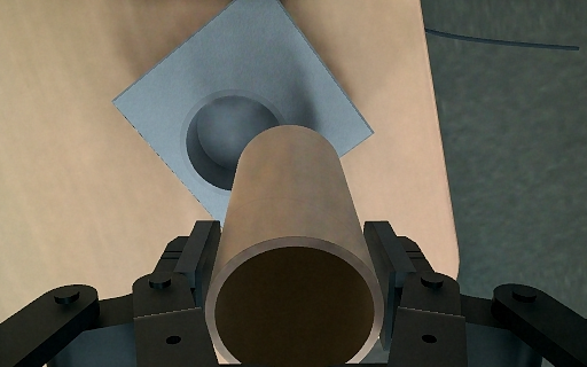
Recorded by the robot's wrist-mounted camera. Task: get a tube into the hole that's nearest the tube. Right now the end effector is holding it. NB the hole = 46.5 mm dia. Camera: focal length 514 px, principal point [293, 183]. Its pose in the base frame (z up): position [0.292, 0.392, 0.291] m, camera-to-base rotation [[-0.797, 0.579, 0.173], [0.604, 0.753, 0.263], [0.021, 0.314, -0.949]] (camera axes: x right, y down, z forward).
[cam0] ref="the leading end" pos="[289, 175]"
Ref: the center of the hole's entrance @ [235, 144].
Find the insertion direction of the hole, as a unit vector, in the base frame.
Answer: [0.00, 0.00, -1.00]
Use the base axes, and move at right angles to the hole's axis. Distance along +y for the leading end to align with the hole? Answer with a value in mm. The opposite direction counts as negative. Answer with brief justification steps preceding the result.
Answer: Move right ≈ -25.2 mm, along [-0.80, 0.60, 0.00]
Move toward the bottom of the picture ≈ -6.5 mm, along [0.60, 0.80, 0.00]
y: -25.2 × 0.6 + -6.5 × 0.8 = -20.3 mm
=> -20.3
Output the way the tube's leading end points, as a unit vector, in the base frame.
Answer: [-0.04, -0.05, -1.00]
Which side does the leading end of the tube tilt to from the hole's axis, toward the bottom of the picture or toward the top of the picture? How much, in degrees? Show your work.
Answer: Leading end at [289, 175]
50 mm back along its center line: [291, 229]
If it were straight, that would be at [291, 220]
The difference has a component of 8.6 px toward the bottom of the picture
At about 2.76 px/mm, that's 8.6 / 2.76 = 3.1 mm
Its back end leans asin(3.1 / 50) = 4° that way, so its leading end points toward the top of the picture
=> 4° up
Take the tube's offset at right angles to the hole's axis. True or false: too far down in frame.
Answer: True
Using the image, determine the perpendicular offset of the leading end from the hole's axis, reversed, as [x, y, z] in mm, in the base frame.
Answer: [16.2, -20.4, 0.0]
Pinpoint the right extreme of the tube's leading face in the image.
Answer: [341, 175]
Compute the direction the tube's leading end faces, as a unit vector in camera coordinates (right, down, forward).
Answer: [-0.02, -0.37, 0.93]
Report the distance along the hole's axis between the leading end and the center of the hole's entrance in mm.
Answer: Can't tell exactly from nearly end-on: roughly 9 to 35 mm. A look from the side would help.
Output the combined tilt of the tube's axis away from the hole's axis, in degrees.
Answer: 4
